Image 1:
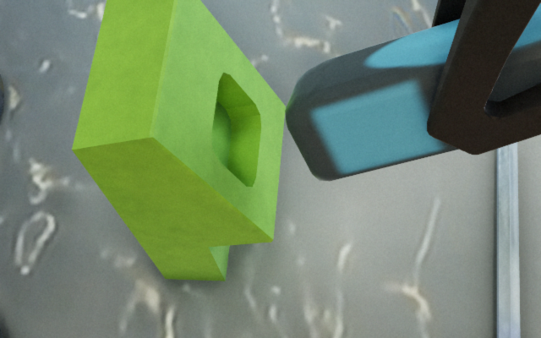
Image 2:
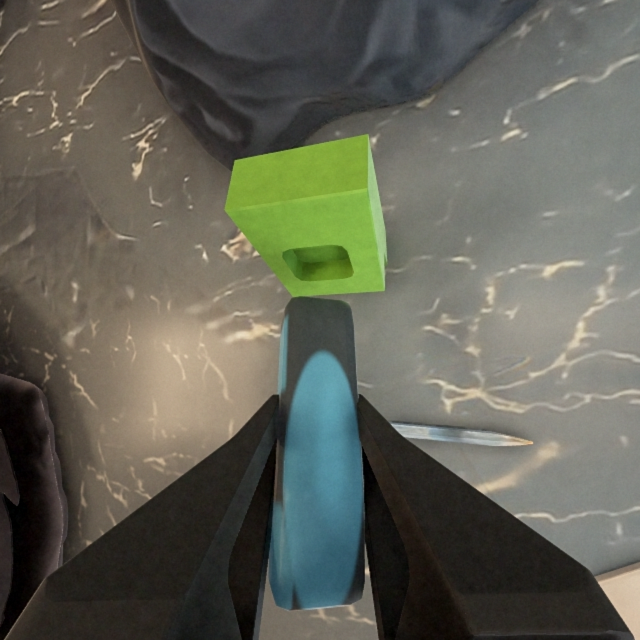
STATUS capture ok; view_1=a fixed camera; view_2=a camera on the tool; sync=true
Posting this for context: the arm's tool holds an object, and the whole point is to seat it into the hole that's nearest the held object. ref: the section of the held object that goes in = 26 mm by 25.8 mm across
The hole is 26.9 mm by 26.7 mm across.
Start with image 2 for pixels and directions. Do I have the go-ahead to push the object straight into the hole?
Not yet. Swing the object's rear end 3.6° to the left and 5.6° away from the viewer, pivoting on its leading end. Turn it 27.1° anticlockwise, as seen from its rear end. Shift the object 2.4 mm toward the viewer. Then guide it straight in.
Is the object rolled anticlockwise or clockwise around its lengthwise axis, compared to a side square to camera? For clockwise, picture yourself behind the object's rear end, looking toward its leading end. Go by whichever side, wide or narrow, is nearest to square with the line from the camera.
Clockwise
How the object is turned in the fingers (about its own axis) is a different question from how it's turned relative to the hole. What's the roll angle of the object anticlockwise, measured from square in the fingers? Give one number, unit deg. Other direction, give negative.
-11.5
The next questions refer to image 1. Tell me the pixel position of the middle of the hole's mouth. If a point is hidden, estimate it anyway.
x=238, y=130
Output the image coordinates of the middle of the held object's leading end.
x=303, y=128
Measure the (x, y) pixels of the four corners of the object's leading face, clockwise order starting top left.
x=295, y=74, x=326, y=136, x=311, y=184, x=276, y=119
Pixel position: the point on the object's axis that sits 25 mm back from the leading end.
x=390, y=103
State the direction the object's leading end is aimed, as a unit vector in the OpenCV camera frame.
[-0.87, 0.23, 0.43]
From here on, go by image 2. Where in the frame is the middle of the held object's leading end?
x=315, y=308
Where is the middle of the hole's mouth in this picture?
x=319, y=265
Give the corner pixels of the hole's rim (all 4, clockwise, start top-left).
x=277, y=250, x=344, y=243, x=356, y=277, x=299, y=282
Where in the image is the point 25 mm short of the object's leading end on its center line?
x=315, y=367
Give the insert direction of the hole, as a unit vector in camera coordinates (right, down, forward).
[0.06, -0.93, 0.36]
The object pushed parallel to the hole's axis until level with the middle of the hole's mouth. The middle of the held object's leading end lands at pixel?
x=318, y=267
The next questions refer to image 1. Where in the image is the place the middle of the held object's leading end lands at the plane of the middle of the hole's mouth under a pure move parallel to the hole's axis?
x=241, y=137
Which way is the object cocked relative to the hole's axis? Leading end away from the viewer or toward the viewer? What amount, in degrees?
0.9° away
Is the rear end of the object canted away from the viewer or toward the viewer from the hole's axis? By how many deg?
0.9° toward
